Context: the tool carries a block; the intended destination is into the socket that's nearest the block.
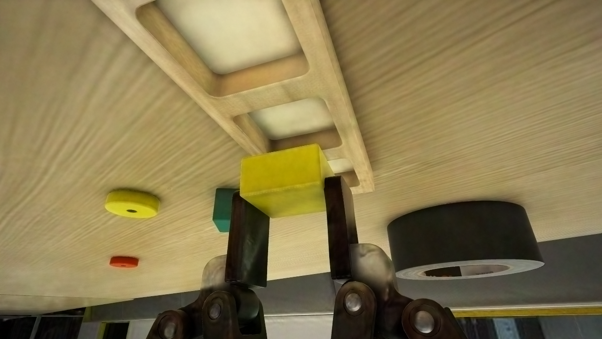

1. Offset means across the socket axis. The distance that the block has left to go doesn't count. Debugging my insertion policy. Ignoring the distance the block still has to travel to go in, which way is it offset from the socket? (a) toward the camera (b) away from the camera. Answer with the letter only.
b
